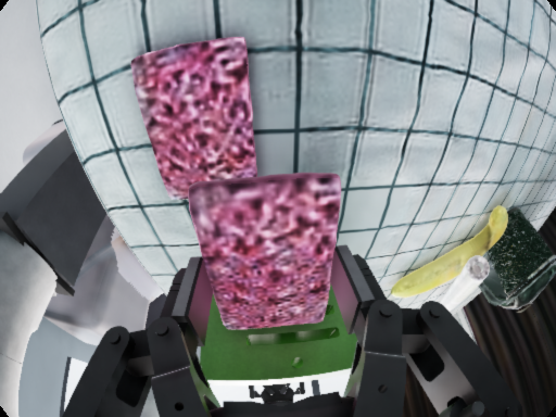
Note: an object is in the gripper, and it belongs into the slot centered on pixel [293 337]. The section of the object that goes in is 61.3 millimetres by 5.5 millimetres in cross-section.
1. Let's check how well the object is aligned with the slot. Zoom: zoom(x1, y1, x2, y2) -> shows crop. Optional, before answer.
zoom(140, 120, 420, 400)
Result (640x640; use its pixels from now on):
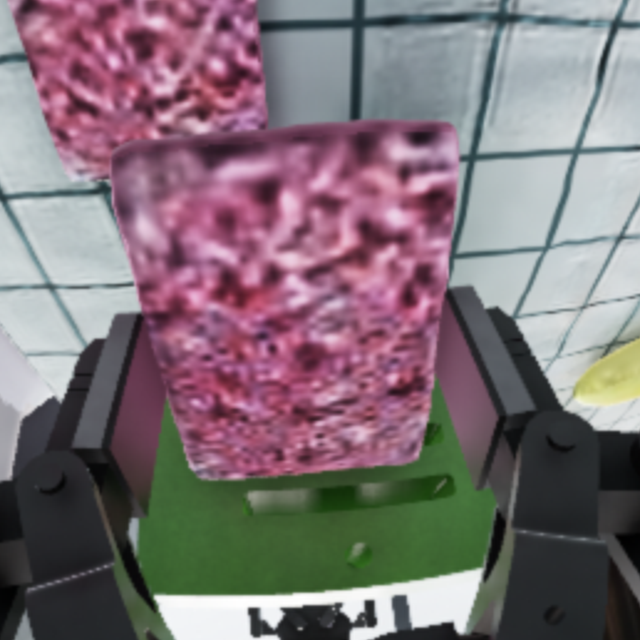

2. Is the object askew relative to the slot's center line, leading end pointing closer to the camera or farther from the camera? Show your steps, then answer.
If it were straight, the object would be seen about 19° from end-on
It's seen about 34° from end-on
Its tail end leans 34 - 19 = 15° farther from the camera, so its leading end points closer to the camera
So: closer

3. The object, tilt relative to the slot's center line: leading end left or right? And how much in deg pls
right, 7 degrees

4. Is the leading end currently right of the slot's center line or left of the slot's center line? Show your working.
Leading end at [308, 469], slot at [351, 497]
Gap along the axis ≈ 16.5 mm
Pushed straight in, it lands at [306, 486]
Its miss has a component of 46.3 px left
Scale that way ≈ 3.4 px/mm
Offset = 46.3 / 3.4 = 13.6 mm
So: left

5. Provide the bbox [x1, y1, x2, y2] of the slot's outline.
[242, 475, 454, 516]

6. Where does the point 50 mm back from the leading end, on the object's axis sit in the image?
[297, 333]

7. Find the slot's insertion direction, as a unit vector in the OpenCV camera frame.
[-0.04, 0.73, 0.68]

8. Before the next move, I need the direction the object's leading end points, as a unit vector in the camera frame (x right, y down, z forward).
[0.03, 0.89, 0.46]
